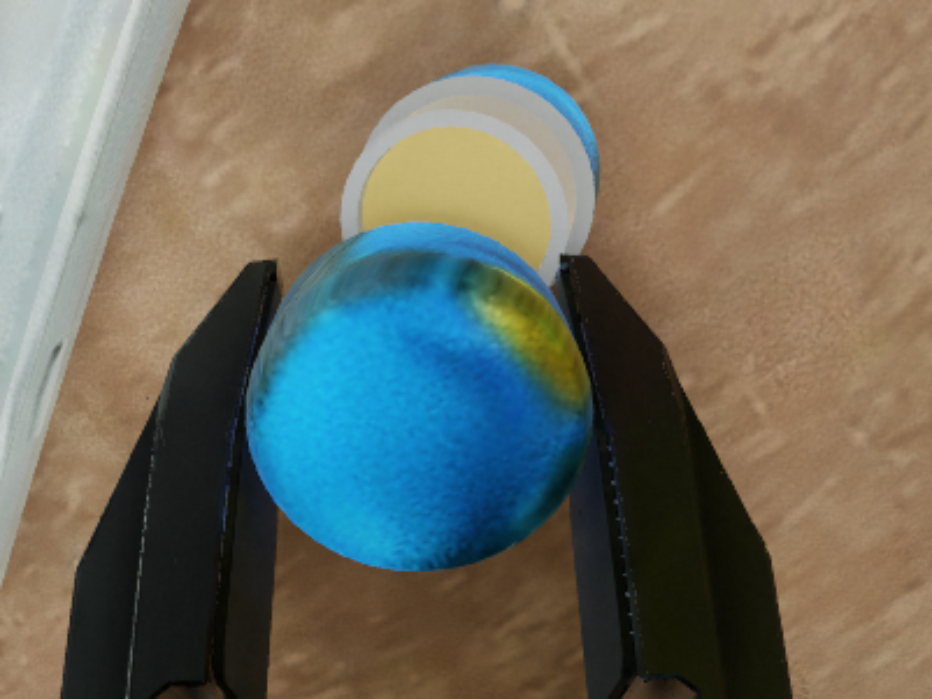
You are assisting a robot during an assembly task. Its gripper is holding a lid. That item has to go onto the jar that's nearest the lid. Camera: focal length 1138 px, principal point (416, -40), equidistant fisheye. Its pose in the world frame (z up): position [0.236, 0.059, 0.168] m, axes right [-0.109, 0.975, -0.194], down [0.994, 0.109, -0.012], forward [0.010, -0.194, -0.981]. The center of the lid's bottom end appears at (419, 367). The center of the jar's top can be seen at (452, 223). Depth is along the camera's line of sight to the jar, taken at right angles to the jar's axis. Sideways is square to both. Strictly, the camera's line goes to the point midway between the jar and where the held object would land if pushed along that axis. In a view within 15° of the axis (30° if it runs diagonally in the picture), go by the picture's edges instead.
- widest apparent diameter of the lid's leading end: 305 px
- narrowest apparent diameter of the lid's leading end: 281 px
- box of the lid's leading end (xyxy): [267, 220, 571, 503]
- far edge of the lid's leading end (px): (342, 483)
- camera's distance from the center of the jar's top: 13.4 cm
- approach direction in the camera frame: [0.19, 0.01, 0.98]
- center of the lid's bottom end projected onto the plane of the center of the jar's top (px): (438, 334)
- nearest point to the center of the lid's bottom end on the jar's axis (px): (433, 247)
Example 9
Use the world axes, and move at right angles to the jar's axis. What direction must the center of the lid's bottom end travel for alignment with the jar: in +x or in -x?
-x
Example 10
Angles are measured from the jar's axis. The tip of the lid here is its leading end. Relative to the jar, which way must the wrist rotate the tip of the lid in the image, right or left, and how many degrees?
Right, 9 degrees
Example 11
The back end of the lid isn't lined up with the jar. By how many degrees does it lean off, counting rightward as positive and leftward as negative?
+9°
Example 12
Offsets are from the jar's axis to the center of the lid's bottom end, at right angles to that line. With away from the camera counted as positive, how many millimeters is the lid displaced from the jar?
12.6 mm
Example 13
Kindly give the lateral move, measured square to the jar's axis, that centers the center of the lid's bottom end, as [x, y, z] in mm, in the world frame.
[-13.9, 0.0, 0.0]
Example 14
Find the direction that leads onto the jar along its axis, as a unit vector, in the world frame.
[0.00, 0.00, -1.00]
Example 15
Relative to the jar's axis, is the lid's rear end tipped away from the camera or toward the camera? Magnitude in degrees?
toward, 7 degrees
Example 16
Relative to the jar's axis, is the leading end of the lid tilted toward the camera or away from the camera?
away
